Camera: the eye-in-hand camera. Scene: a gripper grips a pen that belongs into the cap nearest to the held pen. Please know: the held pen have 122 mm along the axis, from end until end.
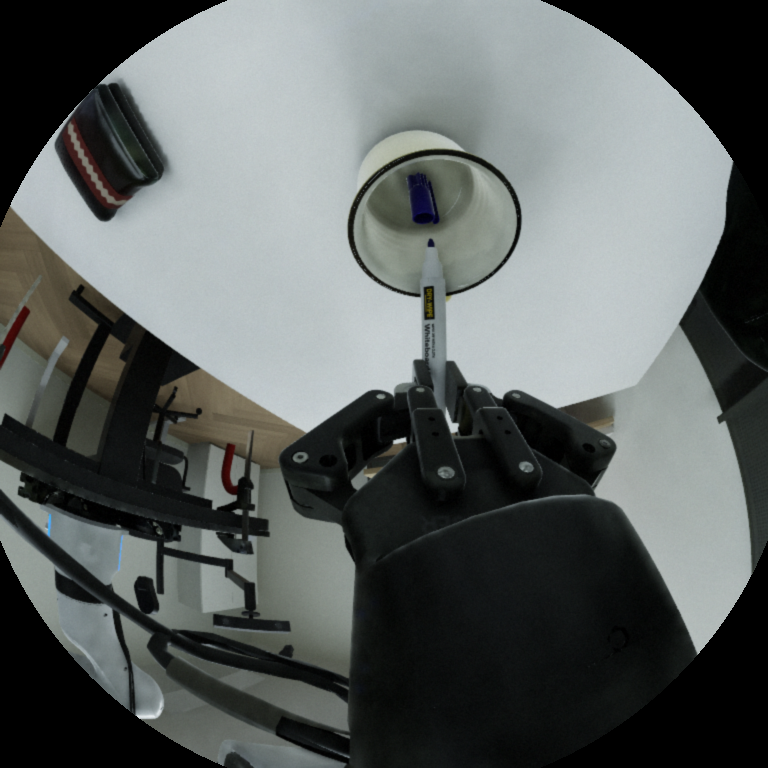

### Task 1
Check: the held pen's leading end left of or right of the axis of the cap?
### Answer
right
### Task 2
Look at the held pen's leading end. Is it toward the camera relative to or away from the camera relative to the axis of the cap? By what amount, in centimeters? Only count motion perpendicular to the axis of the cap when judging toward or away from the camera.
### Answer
0.5 cm toward
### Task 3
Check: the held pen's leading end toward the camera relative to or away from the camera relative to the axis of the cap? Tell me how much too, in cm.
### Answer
0.5 cm toward
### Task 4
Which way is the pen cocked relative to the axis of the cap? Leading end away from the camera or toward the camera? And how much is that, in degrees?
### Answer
5° toward
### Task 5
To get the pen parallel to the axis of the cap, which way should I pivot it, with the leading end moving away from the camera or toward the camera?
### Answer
away
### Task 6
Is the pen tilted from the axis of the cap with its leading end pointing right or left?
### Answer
right
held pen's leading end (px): [430, 238]
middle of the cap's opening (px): [423, 218]
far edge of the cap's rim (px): [424, 223]
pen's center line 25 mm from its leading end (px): [432, 274]
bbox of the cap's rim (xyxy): [414, 212, 433, 223]
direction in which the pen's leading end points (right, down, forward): [-0.01, -1.00, -0.08]
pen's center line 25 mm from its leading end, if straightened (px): [436, 273]
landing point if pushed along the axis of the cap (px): [426, 214]
